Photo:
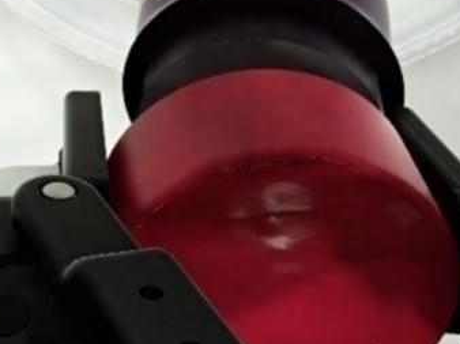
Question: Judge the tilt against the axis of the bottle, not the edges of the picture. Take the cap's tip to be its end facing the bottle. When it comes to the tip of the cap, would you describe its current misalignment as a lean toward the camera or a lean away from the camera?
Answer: Away
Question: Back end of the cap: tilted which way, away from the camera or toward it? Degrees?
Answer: Toward the camera, 6°
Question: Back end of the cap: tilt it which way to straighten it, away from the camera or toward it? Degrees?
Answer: Away from the camera, 6°
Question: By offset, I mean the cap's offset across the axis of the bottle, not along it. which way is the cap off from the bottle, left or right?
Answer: left
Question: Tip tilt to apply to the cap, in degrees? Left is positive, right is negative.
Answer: -11°
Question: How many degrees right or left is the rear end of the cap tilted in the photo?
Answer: 11° right.
